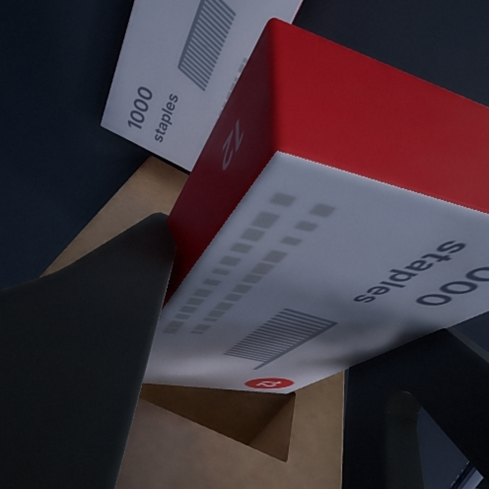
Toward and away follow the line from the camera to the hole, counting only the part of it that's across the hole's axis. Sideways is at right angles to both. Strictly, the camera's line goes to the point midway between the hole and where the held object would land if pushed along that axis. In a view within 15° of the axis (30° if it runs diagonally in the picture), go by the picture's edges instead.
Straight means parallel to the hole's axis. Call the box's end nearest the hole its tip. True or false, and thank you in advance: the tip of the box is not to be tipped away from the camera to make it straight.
True

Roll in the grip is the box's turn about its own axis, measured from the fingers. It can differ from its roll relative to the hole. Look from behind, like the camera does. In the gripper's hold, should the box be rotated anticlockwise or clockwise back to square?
It should be rotated clockwise by 13 degrees.

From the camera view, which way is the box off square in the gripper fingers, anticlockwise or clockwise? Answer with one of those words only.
anticlockwise

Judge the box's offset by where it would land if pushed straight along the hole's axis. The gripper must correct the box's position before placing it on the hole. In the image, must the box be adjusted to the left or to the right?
To the right

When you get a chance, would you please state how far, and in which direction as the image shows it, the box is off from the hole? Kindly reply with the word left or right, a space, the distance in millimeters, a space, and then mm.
left 3.2 mm

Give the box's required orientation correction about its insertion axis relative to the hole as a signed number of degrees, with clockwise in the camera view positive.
22°
